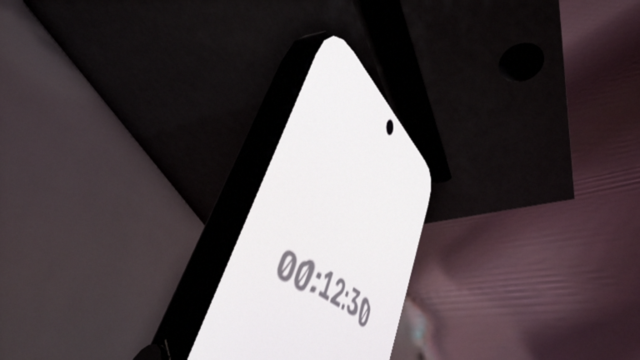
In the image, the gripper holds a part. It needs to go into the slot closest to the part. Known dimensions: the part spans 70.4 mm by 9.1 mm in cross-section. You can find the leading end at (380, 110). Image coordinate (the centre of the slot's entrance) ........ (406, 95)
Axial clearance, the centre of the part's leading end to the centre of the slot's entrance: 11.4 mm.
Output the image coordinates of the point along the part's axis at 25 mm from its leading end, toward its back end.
(354, 189)

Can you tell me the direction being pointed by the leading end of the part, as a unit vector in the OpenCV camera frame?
[0.32, -0.87, 0.38]

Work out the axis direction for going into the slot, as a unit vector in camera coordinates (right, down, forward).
[0.15, -0.66, 0.74]

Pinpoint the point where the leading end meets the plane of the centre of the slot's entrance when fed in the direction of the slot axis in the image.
(381, 89)

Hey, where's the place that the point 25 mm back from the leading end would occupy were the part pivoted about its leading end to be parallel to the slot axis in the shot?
(375, 167)

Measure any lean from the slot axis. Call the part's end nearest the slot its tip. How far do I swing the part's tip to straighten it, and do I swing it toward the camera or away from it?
23°, away from the camera

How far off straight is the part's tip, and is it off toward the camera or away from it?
23°, toward the camera

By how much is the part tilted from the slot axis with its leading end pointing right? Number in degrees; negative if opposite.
12

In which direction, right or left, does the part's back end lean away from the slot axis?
Left

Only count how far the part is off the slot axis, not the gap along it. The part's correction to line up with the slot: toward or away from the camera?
Away

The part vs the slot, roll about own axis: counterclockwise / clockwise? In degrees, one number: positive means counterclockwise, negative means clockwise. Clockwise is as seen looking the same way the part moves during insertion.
4

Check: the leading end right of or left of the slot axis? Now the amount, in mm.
7 mm left

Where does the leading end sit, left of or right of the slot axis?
Left
